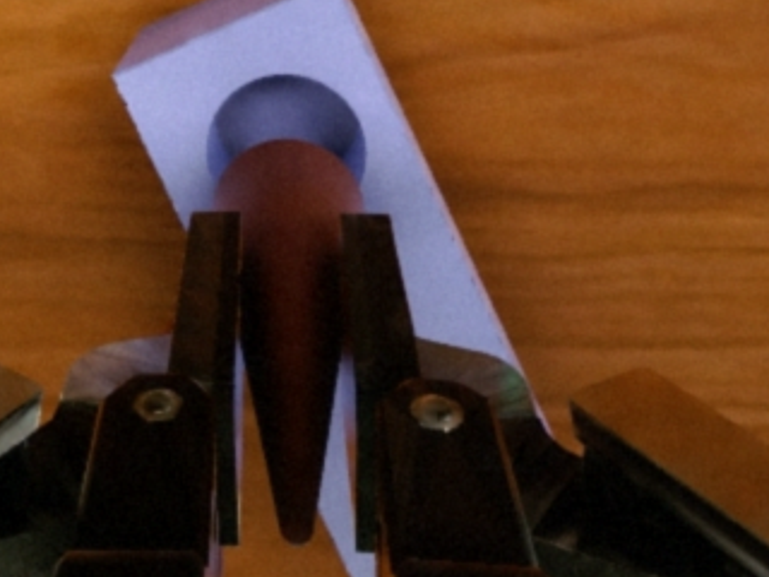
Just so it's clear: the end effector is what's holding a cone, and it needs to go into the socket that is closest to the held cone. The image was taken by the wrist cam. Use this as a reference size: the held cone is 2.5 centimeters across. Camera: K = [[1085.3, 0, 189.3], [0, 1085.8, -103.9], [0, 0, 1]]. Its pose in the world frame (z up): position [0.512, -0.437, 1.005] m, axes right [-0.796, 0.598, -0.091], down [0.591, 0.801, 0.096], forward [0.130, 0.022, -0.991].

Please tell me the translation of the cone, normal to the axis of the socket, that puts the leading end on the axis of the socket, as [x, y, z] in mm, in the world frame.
[-5.1, -7.6, 0.0]
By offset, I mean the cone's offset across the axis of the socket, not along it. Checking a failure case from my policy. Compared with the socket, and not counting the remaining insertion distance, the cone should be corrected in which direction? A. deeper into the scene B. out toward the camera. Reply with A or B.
B
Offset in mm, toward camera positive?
-9.1 mm
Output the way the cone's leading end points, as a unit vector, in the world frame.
[0.00, -0.02, -1.00]
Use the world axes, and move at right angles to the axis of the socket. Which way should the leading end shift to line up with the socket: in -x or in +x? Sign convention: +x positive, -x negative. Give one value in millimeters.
-5.1
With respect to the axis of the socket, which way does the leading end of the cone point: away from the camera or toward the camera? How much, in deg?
toward, 1 degree
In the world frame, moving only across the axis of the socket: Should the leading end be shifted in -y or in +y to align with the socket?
-y
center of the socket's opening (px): (285, 152)
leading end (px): (287, 212)
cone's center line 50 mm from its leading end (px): (291, 382)
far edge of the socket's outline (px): (284, 230)
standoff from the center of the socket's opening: 2.8 mm
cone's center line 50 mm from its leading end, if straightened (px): (287, 375)
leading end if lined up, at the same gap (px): (285, 158)
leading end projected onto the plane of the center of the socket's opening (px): (287, 206)
